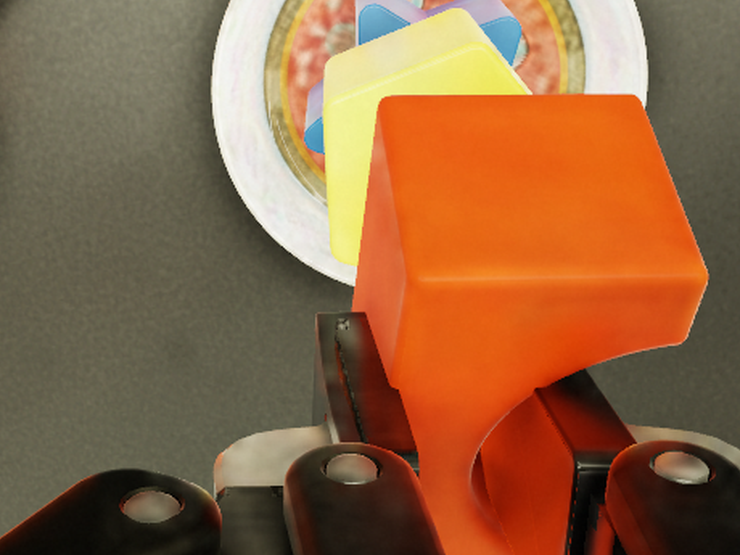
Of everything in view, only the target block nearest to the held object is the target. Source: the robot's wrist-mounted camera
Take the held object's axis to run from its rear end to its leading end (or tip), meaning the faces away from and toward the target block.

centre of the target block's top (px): [442, 176]
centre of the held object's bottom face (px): [469, 284]
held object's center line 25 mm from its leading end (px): [502, 439]
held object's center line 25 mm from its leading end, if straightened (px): [486, 356]
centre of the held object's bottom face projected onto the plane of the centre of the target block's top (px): [448, 196]
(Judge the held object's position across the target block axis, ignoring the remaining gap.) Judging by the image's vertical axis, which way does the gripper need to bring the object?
Up
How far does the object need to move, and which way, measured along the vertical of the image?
3 mm toward the top
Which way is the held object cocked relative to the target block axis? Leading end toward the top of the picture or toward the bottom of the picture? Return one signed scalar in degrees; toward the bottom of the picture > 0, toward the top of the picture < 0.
-26
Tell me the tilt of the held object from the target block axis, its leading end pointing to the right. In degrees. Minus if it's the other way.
-7
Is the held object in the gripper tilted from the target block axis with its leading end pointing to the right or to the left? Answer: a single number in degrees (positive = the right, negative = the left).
-7
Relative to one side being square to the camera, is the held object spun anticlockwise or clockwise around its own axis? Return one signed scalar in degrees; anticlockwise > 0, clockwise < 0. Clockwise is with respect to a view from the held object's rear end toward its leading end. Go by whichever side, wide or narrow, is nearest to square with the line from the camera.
-17
